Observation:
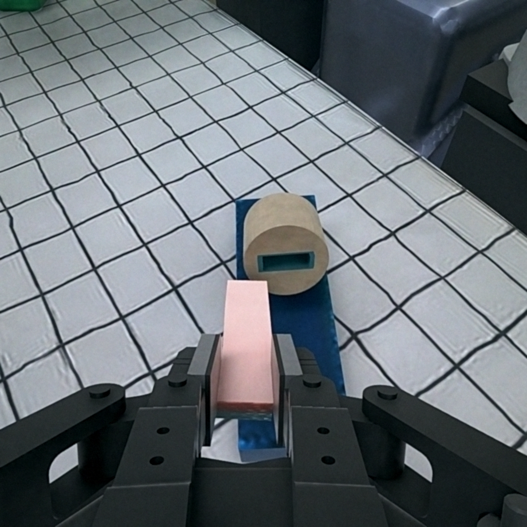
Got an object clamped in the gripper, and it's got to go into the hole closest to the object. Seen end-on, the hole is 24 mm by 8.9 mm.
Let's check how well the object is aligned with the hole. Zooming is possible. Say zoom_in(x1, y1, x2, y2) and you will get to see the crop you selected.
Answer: zoom_in(140, 180, 360, 400)
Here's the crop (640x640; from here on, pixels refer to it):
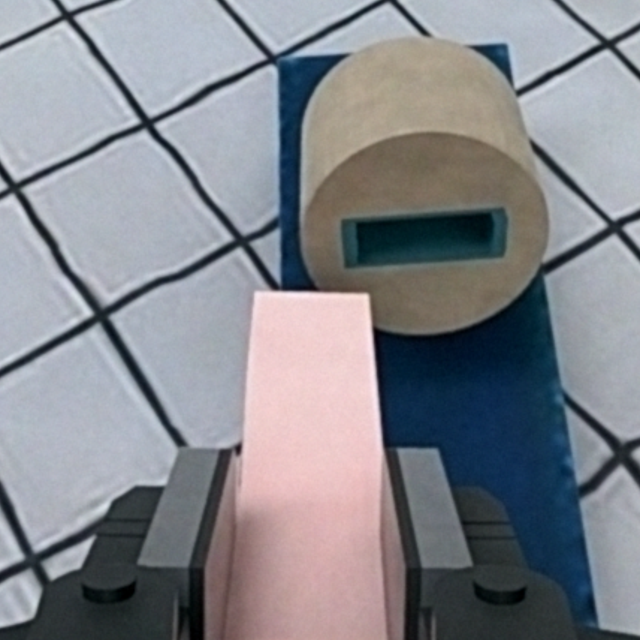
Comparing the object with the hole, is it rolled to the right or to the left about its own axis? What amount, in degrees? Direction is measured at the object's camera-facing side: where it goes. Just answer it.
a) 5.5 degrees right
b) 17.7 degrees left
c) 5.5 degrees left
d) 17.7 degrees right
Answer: a
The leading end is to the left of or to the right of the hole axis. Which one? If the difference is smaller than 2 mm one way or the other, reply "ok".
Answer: left
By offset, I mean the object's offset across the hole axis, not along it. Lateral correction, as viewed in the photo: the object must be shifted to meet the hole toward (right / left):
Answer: Right
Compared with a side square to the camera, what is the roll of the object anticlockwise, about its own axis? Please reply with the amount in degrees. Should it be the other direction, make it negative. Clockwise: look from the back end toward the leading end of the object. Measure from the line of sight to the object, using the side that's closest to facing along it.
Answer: 0.1
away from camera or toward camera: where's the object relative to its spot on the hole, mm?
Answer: away from camera, 3 mm
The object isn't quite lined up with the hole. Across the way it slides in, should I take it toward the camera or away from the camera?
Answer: toward
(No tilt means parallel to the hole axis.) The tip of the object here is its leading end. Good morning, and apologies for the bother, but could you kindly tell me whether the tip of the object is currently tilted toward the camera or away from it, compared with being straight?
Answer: Away
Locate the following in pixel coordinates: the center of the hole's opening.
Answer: [425, 238]
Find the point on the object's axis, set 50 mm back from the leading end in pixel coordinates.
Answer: [308, 518]
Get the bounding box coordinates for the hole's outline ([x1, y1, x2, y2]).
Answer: [354, 212, 494, 263]
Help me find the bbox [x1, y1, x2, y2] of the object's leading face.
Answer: [254, 291, 368, 310]
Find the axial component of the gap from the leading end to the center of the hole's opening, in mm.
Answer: 12 mm
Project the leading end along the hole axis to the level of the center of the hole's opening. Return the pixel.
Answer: [312, 259]
